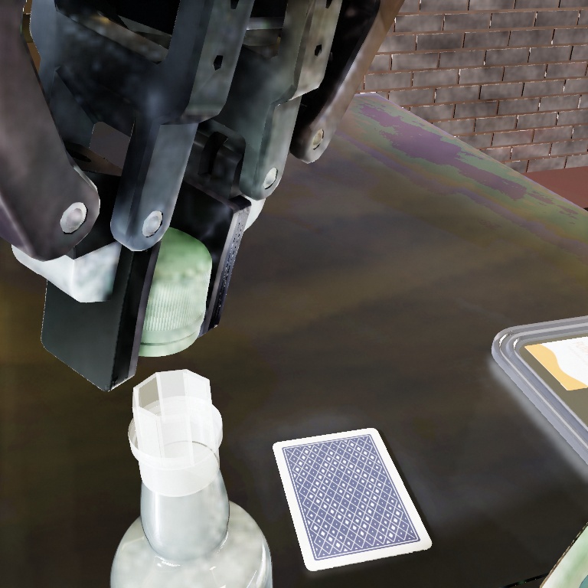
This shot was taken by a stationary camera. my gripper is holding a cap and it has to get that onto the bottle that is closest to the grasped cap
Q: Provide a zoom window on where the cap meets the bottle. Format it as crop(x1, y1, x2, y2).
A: crop(60, 210, 330, 480)
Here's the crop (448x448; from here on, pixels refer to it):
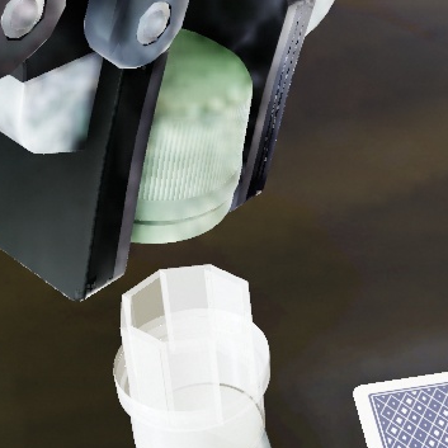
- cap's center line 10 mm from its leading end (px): (151,129)
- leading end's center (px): (143,187)
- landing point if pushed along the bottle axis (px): (159,309)
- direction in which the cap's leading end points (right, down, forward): [-0.22, 0.82, 0.53]

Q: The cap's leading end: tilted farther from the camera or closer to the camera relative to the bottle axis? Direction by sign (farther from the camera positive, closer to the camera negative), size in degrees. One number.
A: 6

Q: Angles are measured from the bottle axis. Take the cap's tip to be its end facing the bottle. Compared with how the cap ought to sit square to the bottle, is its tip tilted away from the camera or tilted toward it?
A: Away from the camera

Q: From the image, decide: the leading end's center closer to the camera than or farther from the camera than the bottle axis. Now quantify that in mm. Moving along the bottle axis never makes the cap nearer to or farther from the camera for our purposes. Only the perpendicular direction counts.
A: 0.4 mm closer
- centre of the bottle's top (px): (185,304)

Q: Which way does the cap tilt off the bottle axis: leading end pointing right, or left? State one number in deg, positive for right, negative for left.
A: -12

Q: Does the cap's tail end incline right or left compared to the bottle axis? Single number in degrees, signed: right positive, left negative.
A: 12
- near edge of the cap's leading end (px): (148,244)
